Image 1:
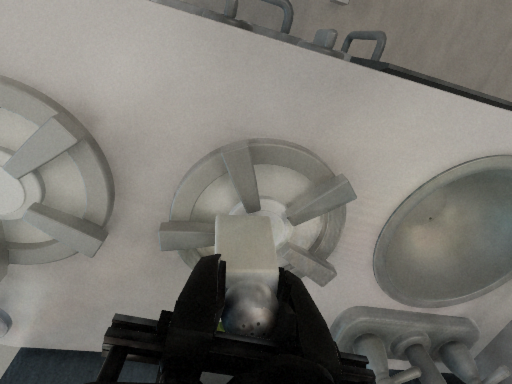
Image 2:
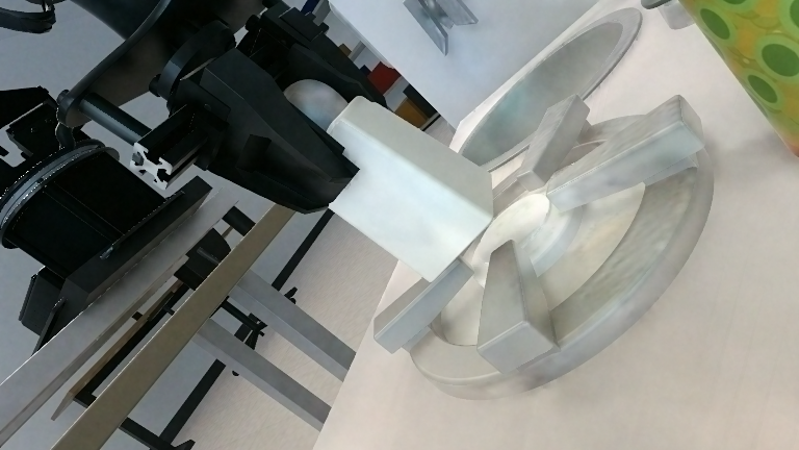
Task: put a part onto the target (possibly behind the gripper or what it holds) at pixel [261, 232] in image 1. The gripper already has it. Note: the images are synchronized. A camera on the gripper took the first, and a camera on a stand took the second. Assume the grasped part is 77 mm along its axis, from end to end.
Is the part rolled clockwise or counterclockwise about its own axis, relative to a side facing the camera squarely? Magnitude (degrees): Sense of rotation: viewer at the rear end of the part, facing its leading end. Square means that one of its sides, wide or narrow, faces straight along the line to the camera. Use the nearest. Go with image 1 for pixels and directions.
clockwise, 7°
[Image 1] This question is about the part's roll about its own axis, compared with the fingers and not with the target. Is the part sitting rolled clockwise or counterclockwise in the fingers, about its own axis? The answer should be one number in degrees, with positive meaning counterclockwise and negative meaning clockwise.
12
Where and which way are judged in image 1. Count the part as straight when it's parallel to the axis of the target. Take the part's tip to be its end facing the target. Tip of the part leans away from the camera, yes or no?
Yes
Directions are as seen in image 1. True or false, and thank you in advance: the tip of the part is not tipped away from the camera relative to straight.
False
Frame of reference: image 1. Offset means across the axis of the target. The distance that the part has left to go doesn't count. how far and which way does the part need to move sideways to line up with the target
14 mm right
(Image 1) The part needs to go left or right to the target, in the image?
Right
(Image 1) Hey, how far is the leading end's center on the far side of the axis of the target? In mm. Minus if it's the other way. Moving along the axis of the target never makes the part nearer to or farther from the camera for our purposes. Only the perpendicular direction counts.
-11
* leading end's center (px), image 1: (242, 239)
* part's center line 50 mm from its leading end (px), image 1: (245, 289)
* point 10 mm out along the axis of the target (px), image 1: (262, 240)
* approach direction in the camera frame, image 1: [-0.10, -0.48, 0.87]
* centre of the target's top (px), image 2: (511, 226)
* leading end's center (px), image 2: (462, 227)
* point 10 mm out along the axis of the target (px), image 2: (494, 210)
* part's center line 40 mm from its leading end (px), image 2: (370, 165)
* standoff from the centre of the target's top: 19 mm
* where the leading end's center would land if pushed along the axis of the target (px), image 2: (496, 259)
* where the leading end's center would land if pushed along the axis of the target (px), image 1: (240, 223)
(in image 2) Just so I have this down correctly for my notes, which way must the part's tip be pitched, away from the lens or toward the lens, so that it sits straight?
Away
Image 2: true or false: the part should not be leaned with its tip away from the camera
false
